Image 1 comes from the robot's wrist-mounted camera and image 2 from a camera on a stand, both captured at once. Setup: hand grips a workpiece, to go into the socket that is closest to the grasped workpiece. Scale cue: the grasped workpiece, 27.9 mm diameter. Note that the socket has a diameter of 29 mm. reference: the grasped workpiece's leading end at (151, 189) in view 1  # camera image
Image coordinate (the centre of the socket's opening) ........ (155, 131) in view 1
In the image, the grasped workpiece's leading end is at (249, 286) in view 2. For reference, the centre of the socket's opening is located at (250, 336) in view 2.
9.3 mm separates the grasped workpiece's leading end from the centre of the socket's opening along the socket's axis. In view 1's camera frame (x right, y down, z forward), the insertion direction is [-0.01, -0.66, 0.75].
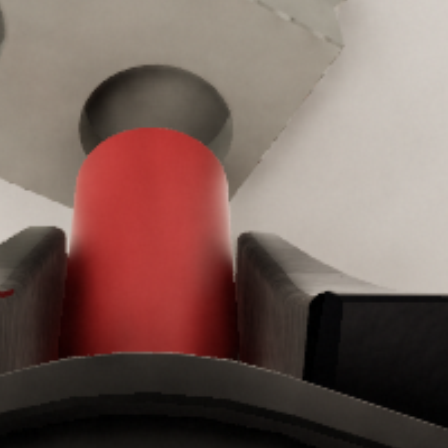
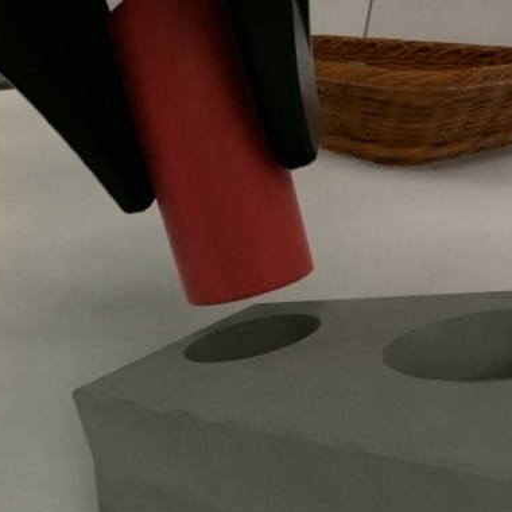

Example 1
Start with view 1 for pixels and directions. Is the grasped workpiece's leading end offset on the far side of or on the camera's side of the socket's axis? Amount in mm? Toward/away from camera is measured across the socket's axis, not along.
far side, 6.6 mm
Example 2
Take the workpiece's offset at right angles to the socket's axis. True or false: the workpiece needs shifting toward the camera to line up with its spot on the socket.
True
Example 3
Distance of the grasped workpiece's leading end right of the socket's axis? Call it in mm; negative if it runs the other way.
-0.3
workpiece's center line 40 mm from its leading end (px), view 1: (149, 344)
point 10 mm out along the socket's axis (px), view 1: (154, 162)
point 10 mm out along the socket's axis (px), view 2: (238, 290)
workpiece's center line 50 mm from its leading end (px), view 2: (184, 45)
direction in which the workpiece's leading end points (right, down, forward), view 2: [0.29, 0.94, 0.19]
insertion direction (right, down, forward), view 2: [0.28, 0.94, 0.19]
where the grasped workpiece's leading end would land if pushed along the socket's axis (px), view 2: (259, 326)
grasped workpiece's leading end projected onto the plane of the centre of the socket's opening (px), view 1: (153, 160)
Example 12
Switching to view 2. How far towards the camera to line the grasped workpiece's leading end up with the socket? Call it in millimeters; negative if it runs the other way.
6.1
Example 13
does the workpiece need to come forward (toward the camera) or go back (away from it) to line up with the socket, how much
forward, 6.1 mm
